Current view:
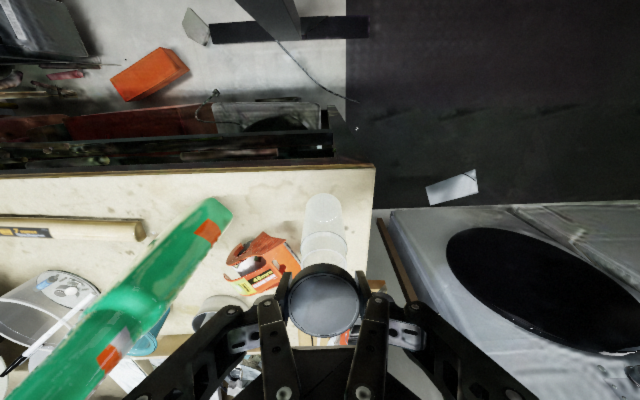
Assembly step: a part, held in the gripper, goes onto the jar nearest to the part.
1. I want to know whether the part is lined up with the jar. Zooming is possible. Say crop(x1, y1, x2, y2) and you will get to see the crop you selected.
crop(240, 200, 400, 360)
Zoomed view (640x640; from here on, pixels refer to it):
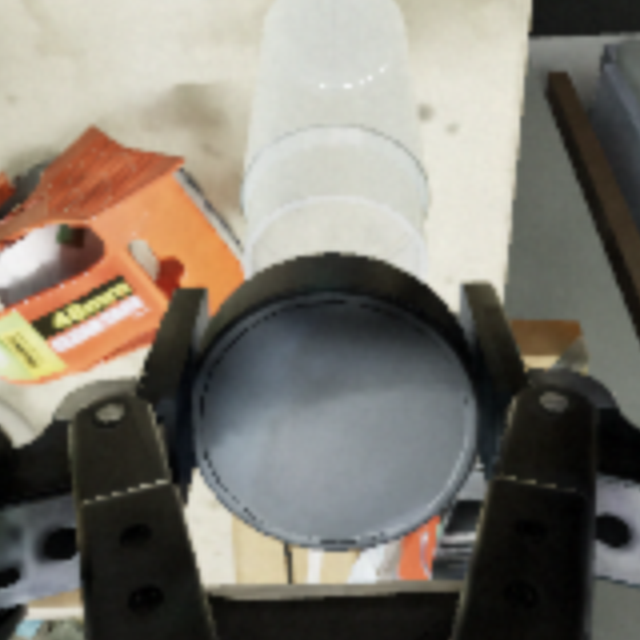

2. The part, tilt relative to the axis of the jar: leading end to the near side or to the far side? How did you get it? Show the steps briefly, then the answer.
Leading end at (334, 380)
10 mm back along its center line: (334, 416)
If it were straight, that would be at (334, 430)
The difference has a component of 11.5 px to the near side
At about 3.81 px/mm, that's 11.5 / 3.81 = 3.0 mm
Its tail end leans asin(3.0 / 10) = 17° that way, so its leading end points to the far side
=> far side

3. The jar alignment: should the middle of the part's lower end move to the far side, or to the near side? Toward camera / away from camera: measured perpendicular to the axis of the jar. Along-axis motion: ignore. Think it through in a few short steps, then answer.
Leading end at (334, 380), jar at (335, 266)
Gap along the axis ≈ 33.2 mm
Pushed straight on, it lands at (333, 249)
Its miss has a component of 17.9 px to the near side
Scale that way ≈ 3.42 px/mm
Offset = 17.9 / 3.42 = 5.2 mm
=> far side

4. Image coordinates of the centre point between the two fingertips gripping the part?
(333, 322)

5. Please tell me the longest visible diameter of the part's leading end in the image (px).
279 px

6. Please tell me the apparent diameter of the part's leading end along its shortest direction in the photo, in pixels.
251 px

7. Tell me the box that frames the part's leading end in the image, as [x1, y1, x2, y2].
[195, 251, 473, 503]

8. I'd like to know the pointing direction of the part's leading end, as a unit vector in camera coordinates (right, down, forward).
[0.02, -0.18, 0.98]

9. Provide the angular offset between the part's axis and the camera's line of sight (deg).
34°

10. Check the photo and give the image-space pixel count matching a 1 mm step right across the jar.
4.6

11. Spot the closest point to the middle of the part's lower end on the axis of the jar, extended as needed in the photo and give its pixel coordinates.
(336, 400)

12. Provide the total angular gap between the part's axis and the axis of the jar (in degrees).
18°
